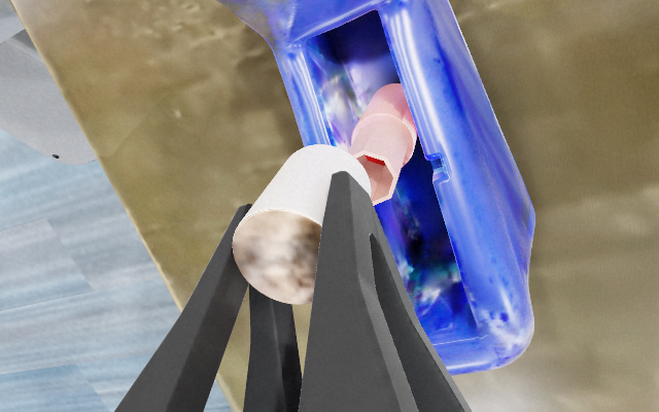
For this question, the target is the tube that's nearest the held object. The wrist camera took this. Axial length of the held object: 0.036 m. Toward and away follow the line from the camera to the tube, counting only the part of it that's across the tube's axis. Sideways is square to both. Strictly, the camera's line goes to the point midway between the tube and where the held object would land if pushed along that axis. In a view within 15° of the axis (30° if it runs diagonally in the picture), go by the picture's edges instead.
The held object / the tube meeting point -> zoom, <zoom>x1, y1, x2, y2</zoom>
<zoom>170, 0, 470, 300</zoom>
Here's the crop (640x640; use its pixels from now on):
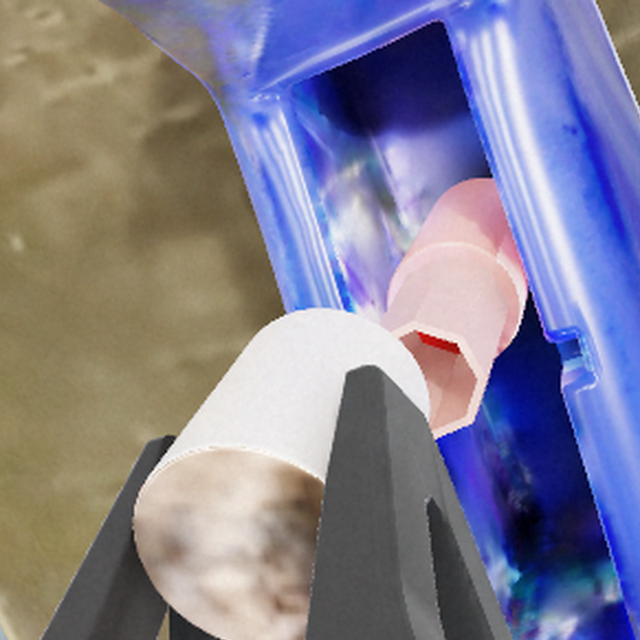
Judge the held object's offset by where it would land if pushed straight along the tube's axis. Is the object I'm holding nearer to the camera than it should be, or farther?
It's nearer than it should be.
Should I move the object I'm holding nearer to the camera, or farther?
I should move it farther.
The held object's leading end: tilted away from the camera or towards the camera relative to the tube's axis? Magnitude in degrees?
Towards, 1°
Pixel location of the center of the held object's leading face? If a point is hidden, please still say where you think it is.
(332, 398)
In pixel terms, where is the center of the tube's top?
(421, 382)
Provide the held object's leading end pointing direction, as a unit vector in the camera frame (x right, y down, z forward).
[0.24, -0.48, 0.84]
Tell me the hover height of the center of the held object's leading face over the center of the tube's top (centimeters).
3.1 cm
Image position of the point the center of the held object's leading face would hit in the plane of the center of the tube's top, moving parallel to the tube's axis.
(382, 311)
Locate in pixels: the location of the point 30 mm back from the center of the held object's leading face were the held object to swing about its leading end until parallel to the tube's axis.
(264, 519)
